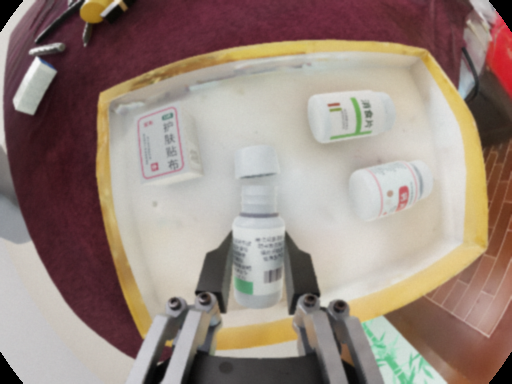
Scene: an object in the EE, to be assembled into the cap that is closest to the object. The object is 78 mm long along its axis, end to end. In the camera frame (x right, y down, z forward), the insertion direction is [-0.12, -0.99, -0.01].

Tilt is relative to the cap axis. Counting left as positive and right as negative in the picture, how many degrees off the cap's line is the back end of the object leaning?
7.3°

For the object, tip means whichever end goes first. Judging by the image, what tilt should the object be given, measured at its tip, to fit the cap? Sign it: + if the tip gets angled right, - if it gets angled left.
-7.3°

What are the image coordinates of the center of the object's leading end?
(259, 186)

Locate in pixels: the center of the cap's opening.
(257, 175)

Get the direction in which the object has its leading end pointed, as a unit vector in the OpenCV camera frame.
[0.01, -1.00, 0.00]

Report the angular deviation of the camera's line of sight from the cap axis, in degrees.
86.4 deg

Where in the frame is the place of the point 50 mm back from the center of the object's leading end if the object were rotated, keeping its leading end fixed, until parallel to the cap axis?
(268, 261)
